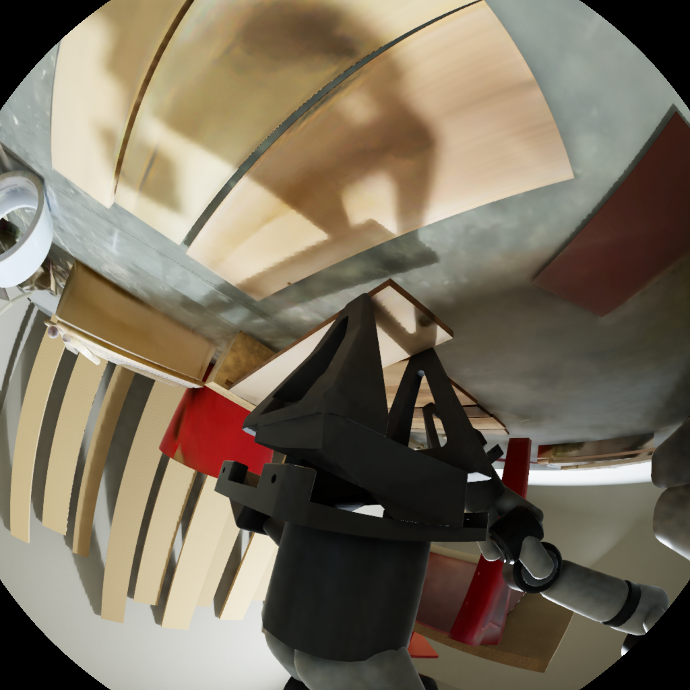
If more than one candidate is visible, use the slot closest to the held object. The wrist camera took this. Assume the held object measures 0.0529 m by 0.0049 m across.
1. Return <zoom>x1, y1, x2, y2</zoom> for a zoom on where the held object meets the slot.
<zoom>190, 360, 290, 460</zoom>
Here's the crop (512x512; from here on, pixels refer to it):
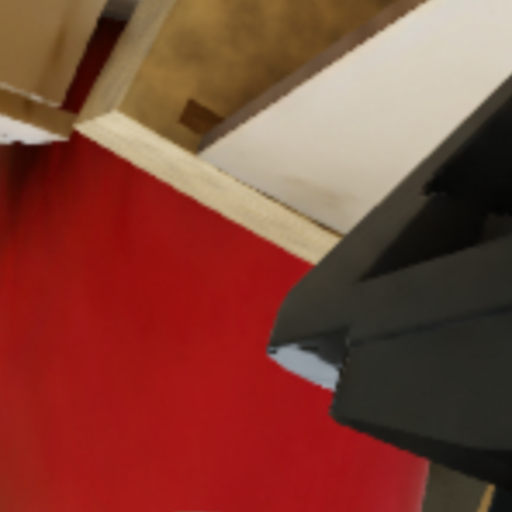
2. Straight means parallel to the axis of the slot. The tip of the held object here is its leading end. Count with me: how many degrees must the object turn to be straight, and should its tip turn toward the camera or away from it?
4 degrees, away from the camera.
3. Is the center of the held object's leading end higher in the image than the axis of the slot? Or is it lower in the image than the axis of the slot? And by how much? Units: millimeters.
lower, 7 mm
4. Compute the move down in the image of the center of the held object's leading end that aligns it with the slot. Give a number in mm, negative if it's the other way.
-7
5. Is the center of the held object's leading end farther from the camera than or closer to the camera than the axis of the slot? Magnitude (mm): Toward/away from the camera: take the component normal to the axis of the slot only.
farther, 3 mm
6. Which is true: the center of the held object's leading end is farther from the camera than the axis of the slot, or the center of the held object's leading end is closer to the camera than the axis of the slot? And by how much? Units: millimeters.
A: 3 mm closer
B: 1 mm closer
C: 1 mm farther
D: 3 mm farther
D
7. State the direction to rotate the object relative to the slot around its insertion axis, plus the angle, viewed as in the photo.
clockwise, 2°
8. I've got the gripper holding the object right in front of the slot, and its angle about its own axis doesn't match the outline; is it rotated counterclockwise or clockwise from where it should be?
It's rotated 2° counterclockwise from where it should be.
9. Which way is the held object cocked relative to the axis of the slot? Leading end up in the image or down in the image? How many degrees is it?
down, 10°
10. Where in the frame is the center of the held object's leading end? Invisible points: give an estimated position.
[307, 204]
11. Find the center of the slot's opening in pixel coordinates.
[292, 173]
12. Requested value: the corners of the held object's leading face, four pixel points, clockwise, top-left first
[201, 136], [417, 248], [410, 268], [192, 157]
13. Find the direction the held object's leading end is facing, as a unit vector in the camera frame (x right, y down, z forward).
[-0.63, 0.34, 0.69]
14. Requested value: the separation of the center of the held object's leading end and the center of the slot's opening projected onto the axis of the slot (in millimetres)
0 mm
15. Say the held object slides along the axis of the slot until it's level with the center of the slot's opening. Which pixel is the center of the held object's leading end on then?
[306, 204]
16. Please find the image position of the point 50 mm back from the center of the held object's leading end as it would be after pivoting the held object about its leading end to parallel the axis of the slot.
[396, 200]
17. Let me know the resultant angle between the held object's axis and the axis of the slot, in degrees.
10°
